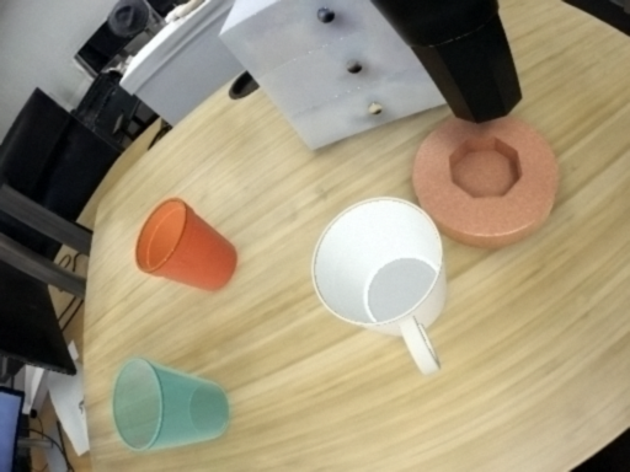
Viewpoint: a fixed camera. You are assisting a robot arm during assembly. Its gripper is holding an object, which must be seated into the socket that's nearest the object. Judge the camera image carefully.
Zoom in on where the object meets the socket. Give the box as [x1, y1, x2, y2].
[340, 0, 630, 290]
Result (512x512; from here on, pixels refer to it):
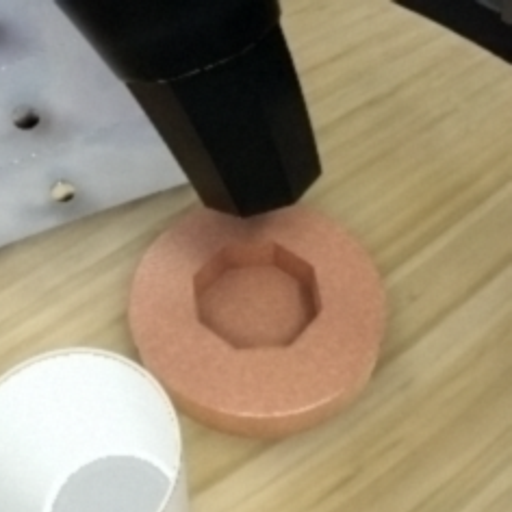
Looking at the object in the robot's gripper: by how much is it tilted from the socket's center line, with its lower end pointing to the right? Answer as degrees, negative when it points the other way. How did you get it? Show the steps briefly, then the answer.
Lower end at (260,176)
50 mm back along its center line: (211,67)
If it were straight, that would be at (244,70)
The difference has a component of 32.6 px to the left
At about 2.8 px/mm, that's 32.6 / 2.8 = 11.6 mm
Its tail end leans asin(11.6 / 50) = 13° that way, so its lower end points to the right
So: 13
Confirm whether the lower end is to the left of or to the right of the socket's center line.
Right
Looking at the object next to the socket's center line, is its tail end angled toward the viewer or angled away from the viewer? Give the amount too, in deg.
9 degrees away
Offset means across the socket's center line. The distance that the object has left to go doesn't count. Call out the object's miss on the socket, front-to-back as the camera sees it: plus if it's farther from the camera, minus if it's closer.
+24.2 mm
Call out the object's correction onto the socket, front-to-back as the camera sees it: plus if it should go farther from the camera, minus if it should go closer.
-24.2 mm
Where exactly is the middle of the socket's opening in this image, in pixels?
(256,292)
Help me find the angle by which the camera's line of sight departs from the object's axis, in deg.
57
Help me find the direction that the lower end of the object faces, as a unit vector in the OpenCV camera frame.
[0.61, 0.54, 0.58]
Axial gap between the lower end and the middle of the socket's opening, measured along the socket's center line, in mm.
44.5 mm
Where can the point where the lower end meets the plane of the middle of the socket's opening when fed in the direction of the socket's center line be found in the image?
(266,249)
